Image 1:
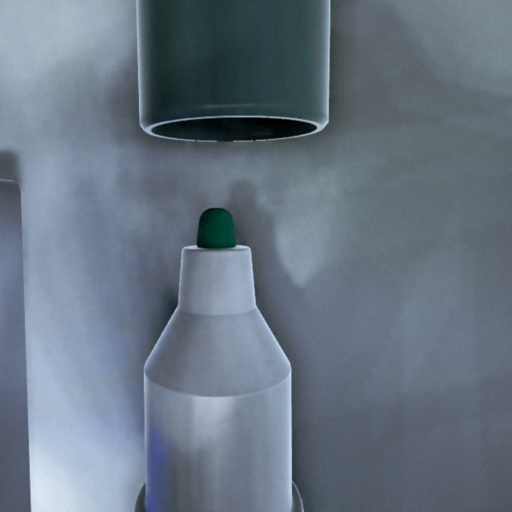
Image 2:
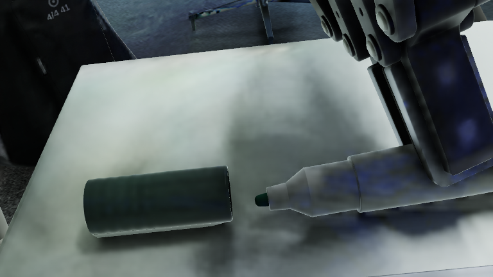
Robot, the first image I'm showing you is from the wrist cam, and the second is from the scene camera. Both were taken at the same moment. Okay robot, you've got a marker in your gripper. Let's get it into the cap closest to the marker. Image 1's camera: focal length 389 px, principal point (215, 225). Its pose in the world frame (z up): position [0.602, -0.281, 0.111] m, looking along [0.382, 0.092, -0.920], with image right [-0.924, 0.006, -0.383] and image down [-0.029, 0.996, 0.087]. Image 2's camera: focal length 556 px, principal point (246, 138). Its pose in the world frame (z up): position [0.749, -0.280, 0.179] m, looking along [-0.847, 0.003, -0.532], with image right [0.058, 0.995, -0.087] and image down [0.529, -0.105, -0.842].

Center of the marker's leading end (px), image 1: (215, 207)
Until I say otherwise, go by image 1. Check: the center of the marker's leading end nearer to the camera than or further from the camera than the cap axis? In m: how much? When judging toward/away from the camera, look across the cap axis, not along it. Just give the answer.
Further, 0.0029 m
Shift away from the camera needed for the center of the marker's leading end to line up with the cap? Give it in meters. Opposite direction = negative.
-0.0029
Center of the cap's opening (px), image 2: (229, 193)
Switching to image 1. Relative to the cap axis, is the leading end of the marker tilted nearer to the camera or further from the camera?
Further
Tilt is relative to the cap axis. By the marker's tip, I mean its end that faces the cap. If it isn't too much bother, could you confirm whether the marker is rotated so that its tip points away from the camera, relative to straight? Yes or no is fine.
Yes
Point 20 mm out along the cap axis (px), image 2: (295, 186)
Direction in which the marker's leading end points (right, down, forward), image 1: [-0.01, -1.00, -0.02]
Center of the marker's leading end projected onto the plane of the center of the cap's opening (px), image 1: (215, 135)
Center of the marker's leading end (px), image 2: (254, 201)
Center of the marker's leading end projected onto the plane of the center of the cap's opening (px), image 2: (230, 203)
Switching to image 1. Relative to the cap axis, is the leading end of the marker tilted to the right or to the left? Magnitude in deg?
0°
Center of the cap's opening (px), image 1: (233, 131)
